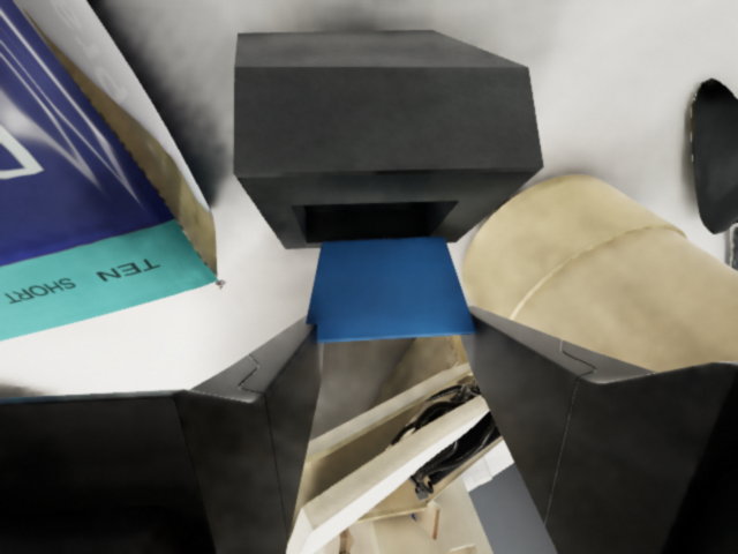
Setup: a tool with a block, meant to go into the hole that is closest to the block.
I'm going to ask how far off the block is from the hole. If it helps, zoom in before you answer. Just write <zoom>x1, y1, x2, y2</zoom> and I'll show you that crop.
<zoom>260, 90, 570, 400</zoom>
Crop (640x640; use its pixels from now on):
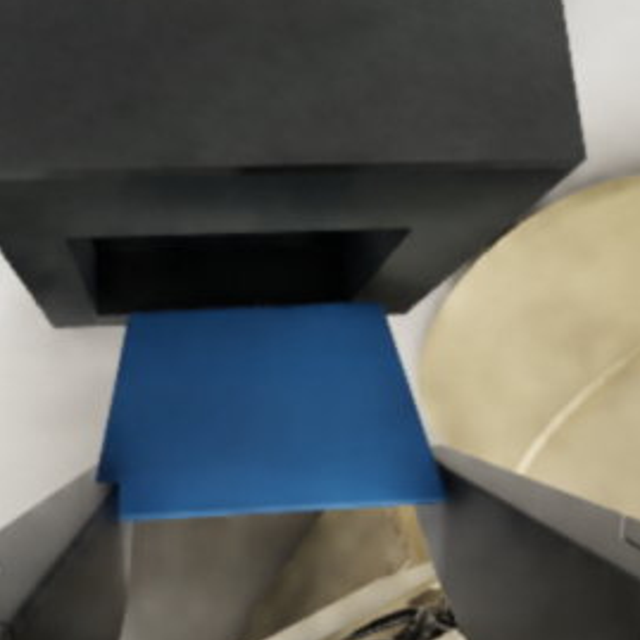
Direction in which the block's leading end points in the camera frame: [-0.05, -0.99, 0.14]
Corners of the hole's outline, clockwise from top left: [65, 238], [413, 228], [347, 306], [97, 316]
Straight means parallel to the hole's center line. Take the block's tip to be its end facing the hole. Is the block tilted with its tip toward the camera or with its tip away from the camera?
It's tilted 1.6° with its tip toward the camera.
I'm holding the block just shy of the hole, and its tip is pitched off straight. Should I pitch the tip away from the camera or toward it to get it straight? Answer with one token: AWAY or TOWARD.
AWAY
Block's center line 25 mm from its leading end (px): [257, 485]
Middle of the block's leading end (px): [248, 330]
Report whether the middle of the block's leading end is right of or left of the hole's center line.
Right
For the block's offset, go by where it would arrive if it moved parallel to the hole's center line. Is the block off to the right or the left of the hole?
It's off to the right.
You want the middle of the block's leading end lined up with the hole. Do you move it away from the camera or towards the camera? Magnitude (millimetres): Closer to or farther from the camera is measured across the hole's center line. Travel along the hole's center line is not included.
Towards, 14.6 mm
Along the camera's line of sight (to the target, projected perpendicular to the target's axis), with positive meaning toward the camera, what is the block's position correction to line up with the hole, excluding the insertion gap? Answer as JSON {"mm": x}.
{"mm": 14.6}
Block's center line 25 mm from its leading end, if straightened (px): [258, 485]
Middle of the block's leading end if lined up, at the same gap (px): [233, 307]
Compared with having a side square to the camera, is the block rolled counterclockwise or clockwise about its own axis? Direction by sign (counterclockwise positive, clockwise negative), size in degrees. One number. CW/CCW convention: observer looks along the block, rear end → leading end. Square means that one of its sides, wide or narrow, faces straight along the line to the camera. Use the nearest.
-4.6
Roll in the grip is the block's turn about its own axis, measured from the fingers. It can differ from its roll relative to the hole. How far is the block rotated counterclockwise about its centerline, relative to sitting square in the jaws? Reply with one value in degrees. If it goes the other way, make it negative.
-0.4
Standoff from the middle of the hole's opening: 4.3 mm
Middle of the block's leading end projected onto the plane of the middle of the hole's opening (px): [247, 305]
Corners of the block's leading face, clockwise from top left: [125, 310], [385, 299], [339, 345], [144, 354]
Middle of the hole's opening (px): [231, 278]
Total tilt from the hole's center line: 1.7°
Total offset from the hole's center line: 14.8 mm
